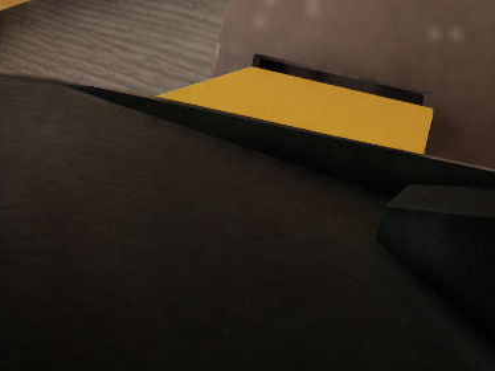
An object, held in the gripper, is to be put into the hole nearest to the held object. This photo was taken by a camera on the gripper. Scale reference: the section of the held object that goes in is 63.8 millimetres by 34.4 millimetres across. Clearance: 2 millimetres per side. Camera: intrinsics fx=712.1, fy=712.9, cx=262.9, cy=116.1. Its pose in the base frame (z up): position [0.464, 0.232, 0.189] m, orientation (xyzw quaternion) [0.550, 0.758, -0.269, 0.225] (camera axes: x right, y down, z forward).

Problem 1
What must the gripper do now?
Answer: Swing the object's rear end 12° right and 7° toward the top of the picture, pivoting on its leading end. Then guide it straight in.
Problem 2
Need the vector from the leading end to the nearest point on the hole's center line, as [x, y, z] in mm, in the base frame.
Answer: [-0.8, 0.4, -0.3]
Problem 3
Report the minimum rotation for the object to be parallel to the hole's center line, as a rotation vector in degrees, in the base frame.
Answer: [-9, -8, 6]
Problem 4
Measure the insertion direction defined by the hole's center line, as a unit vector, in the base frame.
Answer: [0.00, -0.61, -0.79]
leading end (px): (308, 247)
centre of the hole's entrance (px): (311, 233)
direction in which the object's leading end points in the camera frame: [0.27, -0.15, 0.95]
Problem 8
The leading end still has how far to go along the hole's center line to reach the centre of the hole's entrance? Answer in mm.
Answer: Can't tell exactly from nearly end-on: about 8 to 24 mm. A look from the side would settle it.
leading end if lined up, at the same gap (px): (311, 244)
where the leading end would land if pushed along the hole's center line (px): (308, 236)
